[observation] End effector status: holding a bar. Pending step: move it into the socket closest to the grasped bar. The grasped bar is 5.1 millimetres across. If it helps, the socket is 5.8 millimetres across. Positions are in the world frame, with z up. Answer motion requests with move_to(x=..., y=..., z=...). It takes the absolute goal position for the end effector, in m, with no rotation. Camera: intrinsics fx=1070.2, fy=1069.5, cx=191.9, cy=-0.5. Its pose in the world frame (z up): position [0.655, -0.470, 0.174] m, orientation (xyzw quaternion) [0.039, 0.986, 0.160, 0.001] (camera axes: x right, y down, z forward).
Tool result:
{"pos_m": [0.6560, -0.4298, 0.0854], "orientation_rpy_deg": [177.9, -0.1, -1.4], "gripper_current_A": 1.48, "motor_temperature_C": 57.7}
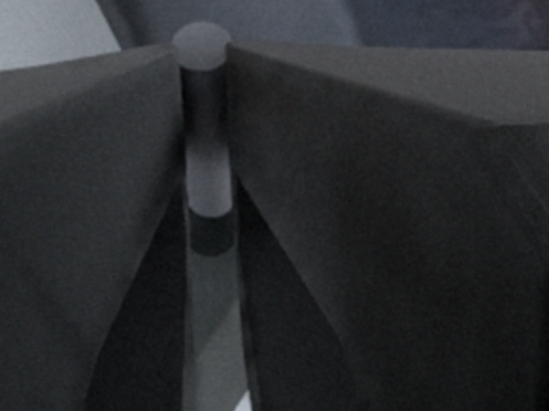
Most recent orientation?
[177.9, -0.1, -1.4]
